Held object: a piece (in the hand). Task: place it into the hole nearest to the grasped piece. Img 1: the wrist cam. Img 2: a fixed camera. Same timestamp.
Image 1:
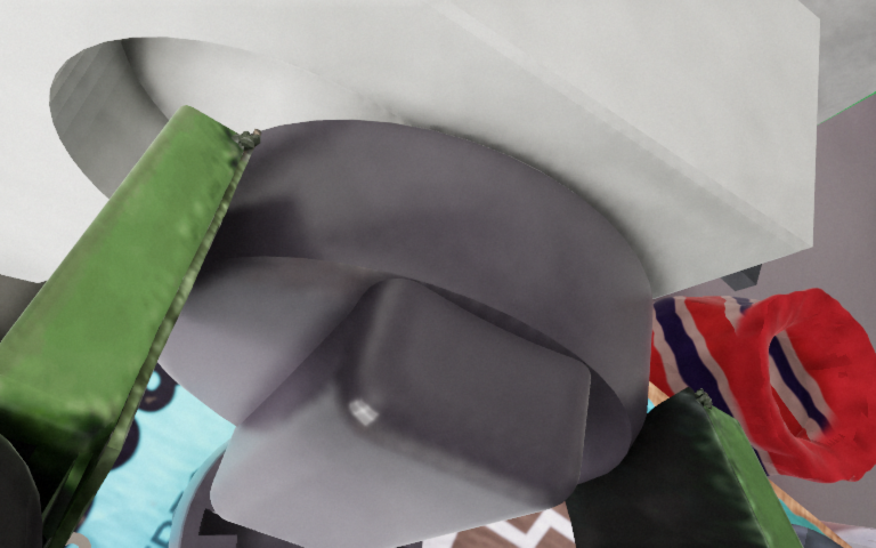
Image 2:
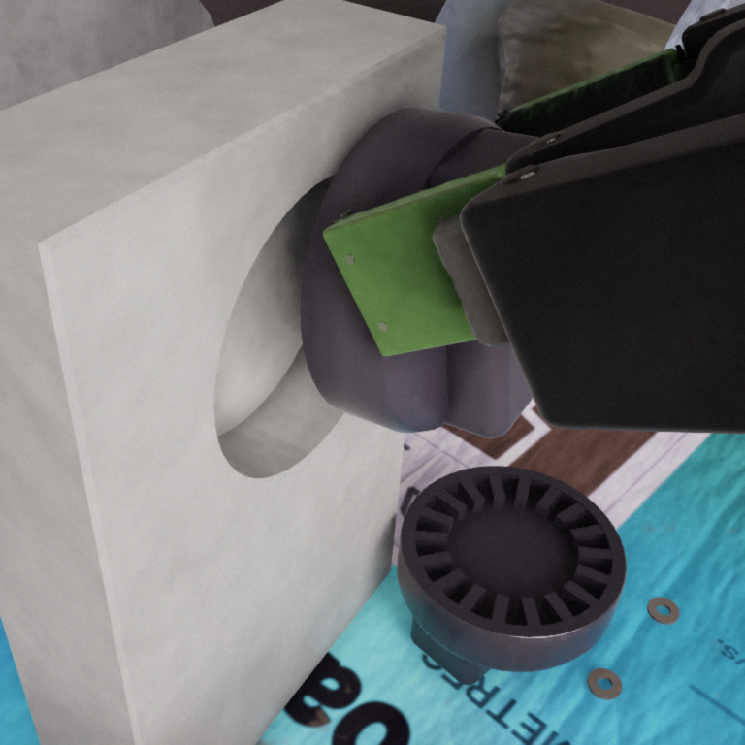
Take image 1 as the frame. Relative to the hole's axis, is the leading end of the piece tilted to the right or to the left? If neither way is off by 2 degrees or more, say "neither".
neither
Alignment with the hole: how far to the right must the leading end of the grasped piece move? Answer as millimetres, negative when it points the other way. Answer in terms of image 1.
-19.4
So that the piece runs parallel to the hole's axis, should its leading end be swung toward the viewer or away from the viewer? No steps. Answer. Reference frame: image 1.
Toward
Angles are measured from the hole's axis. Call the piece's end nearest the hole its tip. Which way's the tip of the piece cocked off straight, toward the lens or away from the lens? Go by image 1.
Away
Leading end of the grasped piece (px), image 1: [411, 292]
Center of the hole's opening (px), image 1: [286, 215]
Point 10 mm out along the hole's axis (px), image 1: [259, 278]
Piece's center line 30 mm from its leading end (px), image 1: [347, 516]
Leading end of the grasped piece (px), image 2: [392, 265]
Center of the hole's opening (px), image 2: [318, 328]
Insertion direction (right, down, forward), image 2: [-0.85, -0.36, 0.38]
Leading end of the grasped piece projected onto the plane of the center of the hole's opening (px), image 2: [369, 257]
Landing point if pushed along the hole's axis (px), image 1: [422, 257]
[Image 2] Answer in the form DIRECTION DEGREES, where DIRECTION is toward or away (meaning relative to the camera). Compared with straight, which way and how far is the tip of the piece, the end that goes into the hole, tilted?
away 5.9
